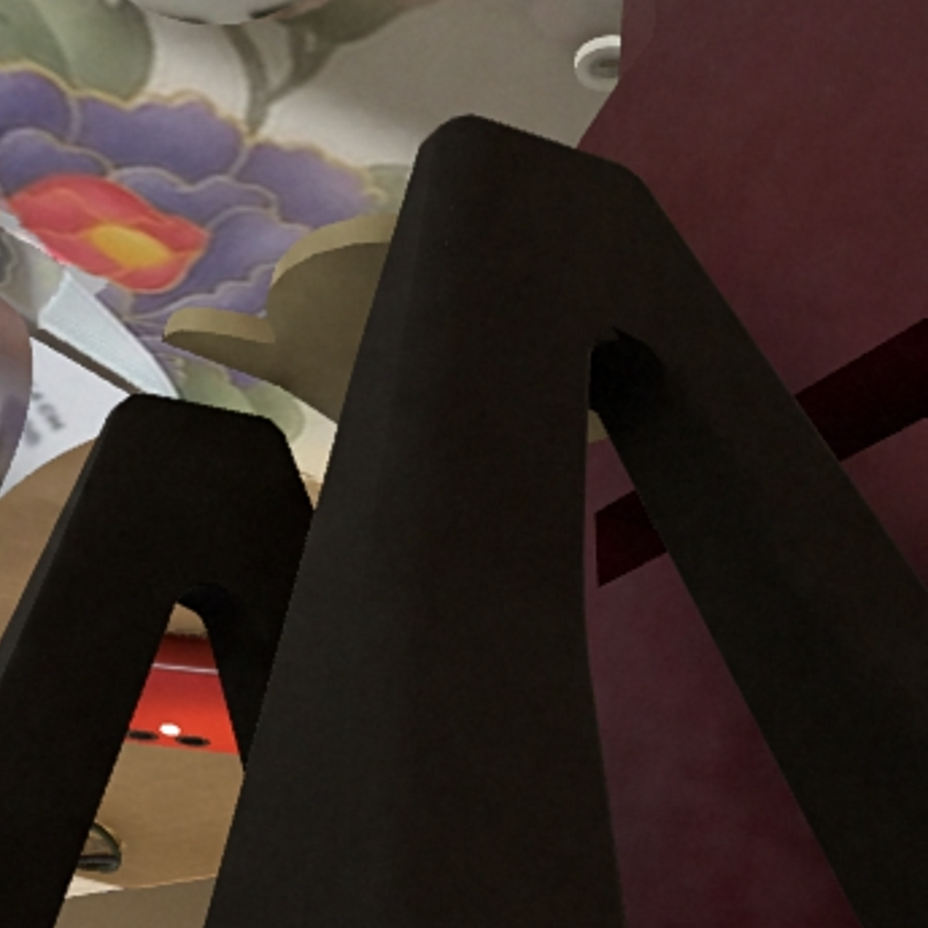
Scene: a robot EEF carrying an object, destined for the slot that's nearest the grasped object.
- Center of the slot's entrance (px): (777, 449)
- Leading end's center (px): (595, 430)
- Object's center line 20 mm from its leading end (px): (385, 324)
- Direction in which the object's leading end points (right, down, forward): [0.83, 0.42, 0.36]
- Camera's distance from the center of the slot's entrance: 11.8 cm
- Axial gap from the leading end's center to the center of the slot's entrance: 11.3 mm
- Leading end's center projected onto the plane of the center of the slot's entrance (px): (718, 469)
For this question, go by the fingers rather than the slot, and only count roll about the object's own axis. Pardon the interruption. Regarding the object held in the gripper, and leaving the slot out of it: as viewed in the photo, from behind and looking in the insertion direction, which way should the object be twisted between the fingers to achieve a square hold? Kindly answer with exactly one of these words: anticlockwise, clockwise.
anticlockwise
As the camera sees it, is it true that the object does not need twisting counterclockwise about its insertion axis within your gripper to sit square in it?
No
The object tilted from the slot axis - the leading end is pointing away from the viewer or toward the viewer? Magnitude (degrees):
5° away
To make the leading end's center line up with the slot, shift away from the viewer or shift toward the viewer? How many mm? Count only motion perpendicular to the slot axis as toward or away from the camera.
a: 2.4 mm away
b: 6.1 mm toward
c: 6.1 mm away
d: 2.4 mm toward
b
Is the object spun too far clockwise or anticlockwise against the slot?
clockwise
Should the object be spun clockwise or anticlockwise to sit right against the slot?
anticlockwise
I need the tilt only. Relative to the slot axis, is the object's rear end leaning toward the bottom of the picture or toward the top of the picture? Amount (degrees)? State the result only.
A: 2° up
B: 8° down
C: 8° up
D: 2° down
C
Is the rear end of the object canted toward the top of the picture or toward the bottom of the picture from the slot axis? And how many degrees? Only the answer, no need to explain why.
8° up
